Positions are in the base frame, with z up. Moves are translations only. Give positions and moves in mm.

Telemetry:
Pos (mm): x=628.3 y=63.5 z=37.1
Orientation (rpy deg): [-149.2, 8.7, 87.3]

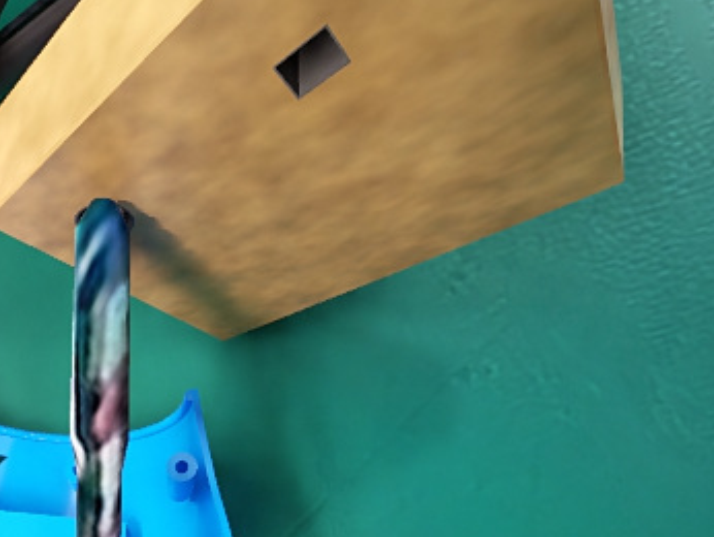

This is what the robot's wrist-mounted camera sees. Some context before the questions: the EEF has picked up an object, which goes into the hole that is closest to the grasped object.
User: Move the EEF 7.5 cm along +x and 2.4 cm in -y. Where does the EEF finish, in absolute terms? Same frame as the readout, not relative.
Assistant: x=703.3 y=39.5 z=37.1
